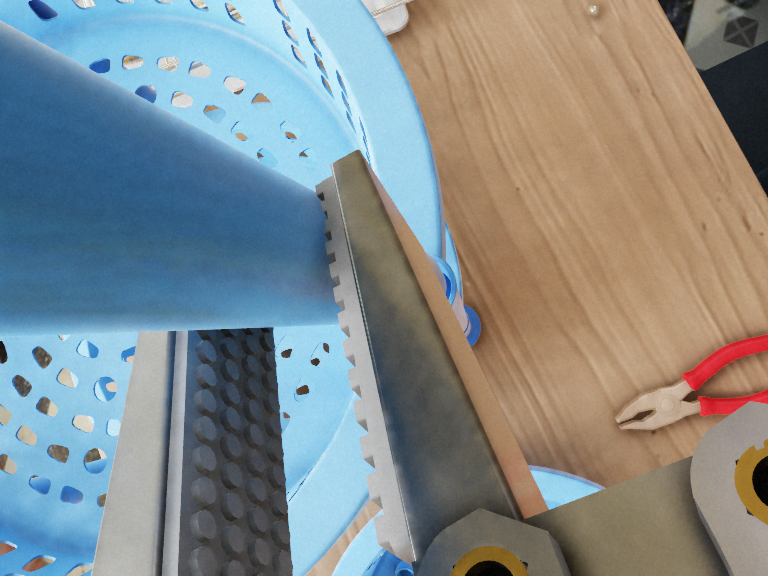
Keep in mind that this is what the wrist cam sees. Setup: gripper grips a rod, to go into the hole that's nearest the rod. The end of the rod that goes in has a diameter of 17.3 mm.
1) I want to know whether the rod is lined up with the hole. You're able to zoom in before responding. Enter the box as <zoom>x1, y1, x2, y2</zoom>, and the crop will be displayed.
<zoom>360, 220, 470, 330</zoom>
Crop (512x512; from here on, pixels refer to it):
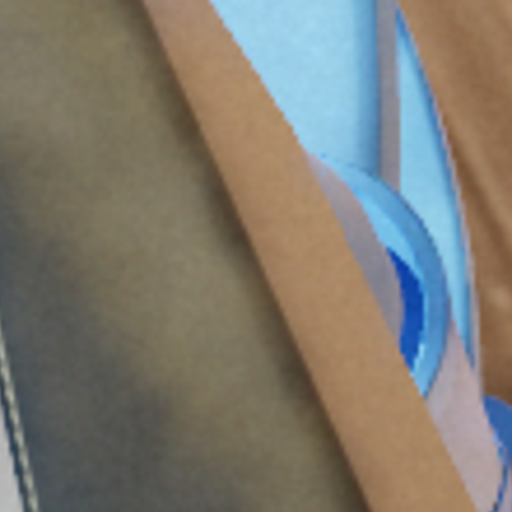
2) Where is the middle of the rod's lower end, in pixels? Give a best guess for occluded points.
(276, 314)
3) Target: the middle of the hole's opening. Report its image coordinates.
(280, 313)
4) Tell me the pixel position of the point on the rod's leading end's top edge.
(274, 185)
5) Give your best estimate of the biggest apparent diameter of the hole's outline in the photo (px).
288
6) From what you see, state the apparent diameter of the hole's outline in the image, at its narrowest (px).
283
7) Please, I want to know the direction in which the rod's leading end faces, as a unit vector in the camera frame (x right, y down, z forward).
[0.25, 0.05, 0.97]
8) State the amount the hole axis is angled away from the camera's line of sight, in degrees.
8
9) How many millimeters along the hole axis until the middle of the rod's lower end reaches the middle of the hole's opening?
Unclear when looking along the axis: roughly 0 to 6 mm. A look from the side would settle it.
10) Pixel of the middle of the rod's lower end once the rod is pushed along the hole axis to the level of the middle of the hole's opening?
(281, 319)
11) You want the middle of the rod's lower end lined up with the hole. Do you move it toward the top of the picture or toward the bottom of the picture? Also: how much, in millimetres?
0.4 mm up
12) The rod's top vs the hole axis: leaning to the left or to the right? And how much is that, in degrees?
Unclear from this view: somewhere between 12 degrees left and 19 degrees right. I'd look again from closer, or from another side.
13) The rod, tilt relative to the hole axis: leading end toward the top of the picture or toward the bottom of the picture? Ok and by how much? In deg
Hard to tell from this view: probably between 30 degrees up and 2 degrees down. A closer look or another angle would help.
